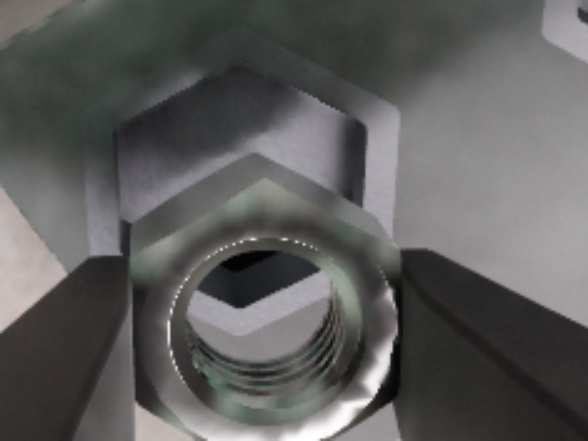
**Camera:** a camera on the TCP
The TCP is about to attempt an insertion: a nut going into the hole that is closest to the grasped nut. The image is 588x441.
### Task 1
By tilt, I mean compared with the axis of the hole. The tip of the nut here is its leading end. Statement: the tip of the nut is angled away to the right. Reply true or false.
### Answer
false
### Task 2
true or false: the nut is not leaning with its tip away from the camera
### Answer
false
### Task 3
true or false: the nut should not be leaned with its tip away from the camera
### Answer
true
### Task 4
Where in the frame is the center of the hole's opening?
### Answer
[239, 191]
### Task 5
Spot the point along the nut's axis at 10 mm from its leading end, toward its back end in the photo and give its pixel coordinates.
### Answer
[264, 322]
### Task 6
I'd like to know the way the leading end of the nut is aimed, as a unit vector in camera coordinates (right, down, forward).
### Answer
[0.00, -0.18, 0.98]
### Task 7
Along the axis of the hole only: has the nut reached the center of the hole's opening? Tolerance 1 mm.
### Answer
no
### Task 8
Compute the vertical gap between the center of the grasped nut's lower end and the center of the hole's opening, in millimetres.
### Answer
17.5
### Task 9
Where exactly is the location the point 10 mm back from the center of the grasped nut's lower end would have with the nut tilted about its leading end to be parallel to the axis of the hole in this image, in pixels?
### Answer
[261, 348]
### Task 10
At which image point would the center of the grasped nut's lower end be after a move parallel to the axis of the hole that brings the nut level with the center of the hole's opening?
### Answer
[242, 192]
